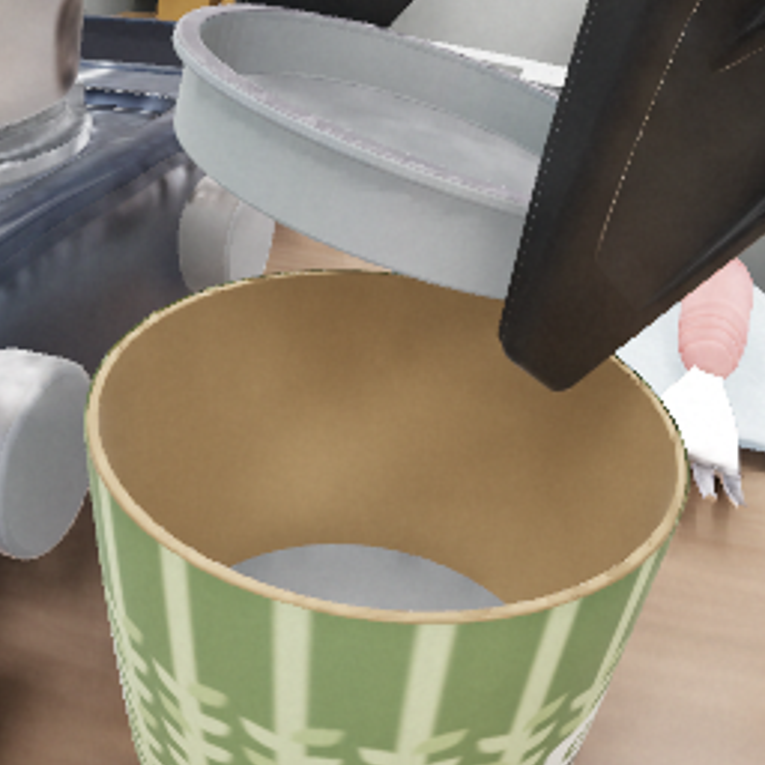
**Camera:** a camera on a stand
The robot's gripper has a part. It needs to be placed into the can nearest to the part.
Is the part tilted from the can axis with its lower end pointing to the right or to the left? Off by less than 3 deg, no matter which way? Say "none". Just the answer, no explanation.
Left
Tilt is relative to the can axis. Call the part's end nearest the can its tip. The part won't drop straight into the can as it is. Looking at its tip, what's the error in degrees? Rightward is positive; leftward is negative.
-11°
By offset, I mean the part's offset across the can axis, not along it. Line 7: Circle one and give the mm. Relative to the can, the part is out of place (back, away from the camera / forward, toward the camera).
Back, away from the camera, 24.2 mm
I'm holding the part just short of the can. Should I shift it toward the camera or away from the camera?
I should shift it toward the camera.
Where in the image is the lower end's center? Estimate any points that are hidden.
(415, 175)
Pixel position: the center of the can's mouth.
(394, 397)
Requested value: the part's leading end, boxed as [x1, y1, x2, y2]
[173, 85, 638, 308]
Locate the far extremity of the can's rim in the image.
(409, 278)
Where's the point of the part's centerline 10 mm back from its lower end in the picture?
(445, 100)
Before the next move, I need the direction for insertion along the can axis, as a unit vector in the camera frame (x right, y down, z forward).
[-0.20, 0.81, 0.56]
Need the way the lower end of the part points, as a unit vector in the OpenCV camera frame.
[-0.39, 0.76, 0.52]
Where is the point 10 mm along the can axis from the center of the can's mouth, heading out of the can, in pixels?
(406, 310)
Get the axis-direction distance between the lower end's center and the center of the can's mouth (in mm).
16.2
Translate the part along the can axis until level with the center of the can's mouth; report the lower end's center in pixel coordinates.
(396, 296)
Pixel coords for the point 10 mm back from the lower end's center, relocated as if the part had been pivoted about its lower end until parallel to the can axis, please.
(428, 95)
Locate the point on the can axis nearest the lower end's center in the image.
(416, 252)
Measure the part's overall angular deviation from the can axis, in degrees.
11
